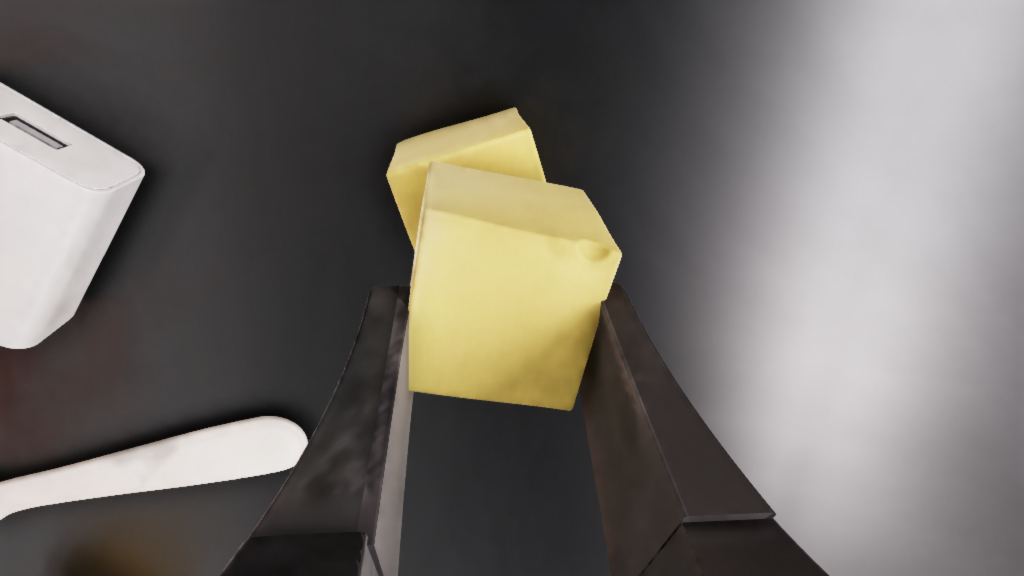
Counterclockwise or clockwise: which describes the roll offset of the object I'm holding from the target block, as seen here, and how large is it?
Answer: Clockwise, 27.1°.
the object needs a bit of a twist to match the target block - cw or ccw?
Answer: ccw
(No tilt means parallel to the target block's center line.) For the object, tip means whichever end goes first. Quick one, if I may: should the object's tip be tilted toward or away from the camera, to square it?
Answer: Away
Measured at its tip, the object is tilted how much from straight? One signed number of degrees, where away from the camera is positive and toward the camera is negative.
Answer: -2.9°
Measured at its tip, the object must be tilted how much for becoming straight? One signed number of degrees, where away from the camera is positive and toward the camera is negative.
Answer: +2.9°
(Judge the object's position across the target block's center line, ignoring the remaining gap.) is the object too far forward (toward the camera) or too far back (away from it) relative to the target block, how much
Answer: too far back, 4.2 mm
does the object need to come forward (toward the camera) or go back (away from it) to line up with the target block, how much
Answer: forward, 4.2 mm
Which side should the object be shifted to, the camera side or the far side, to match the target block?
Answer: The camera side, 4.2 mm.
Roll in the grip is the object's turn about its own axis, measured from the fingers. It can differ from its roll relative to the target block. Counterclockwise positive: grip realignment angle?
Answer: +9.5°
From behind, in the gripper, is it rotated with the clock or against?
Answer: with
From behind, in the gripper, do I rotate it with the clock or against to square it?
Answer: against
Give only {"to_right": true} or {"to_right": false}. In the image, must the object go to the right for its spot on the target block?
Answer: {"to_right": false}
